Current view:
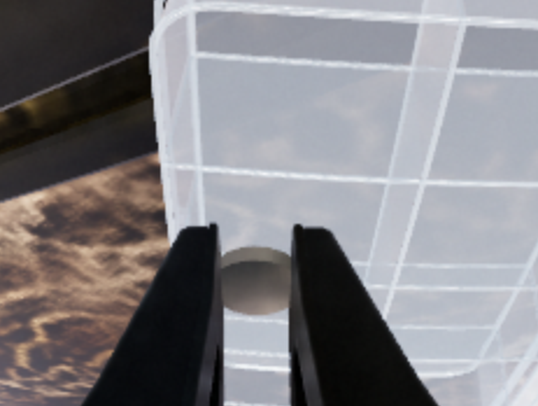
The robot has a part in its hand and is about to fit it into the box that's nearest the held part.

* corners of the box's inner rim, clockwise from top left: (179, 273), (389, 288), (368, 359), (188, 346)
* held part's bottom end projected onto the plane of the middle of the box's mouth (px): (257, 255)
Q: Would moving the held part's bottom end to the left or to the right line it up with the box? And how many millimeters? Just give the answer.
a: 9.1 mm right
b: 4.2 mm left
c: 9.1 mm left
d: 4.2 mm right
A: d
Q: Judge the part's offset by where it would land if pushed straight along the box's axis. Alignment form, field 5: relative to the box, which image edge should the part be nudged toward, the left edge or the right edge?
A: Right edge
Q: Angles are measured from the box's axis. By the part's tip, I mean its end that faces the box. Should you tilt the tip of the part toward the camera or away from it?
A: toward
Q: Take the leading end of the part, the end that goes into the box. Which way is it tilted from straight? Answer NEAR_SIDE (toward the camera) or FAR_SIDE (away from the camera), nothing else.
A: FAR_SIDE
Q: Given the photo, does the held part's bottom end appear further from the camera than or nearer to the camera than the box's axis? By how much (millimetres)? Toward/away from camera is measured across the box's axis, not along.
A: nearer, 18.7 mm
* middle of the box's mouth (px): (281, 321)
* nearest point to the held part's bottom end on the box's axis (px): (280, 333)
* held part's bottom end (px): (256, 268)
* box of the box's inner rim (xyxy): [179, 273, 389, 359]
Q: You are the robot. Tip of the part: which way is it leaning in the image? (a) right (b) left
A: b
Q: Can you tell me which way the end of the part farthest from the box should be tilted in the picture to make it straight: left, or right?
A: Left
